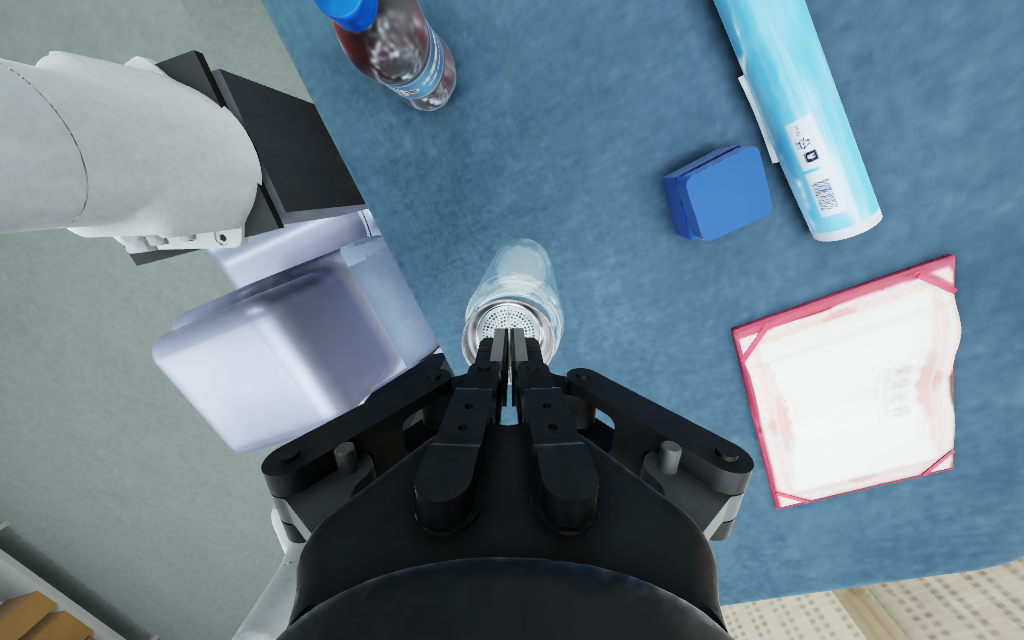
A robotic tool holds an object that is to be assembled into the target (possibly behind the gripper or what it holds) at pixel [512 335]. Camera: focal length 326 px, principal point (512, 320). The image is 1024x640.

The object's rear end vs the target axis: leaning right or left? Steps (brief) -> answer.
Leading end at (508, 333)
10 mm back along its center line: (508, 340)
If it were straight, that would be at (507, 341)
The difference has a component of 1.0 px right
At about 1.79 px/mm, that's 1.0 / 1.79 = 0.6 mm
Its rear end leans asin(0.6 / 10) = 3° that way, so its leading end points left
=> Right

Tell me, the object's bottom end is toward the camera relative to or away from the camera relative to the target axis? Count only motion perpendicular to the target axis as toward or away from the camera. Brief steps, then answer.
Leading end at (508, 333), target at (512, 335)
Gap along the axis ≈ 9.8 mm
Pushed straight in, it lands at (509, 327)
Its miss has a component of 8.1 px toward the camera
Scale that way ≈ 1.47 px/mm
Offset = 8.1 / 1.47 = 5.5 mm
=> Toward
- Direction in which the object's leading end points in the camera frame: [0.00, -0.35, 0.94]
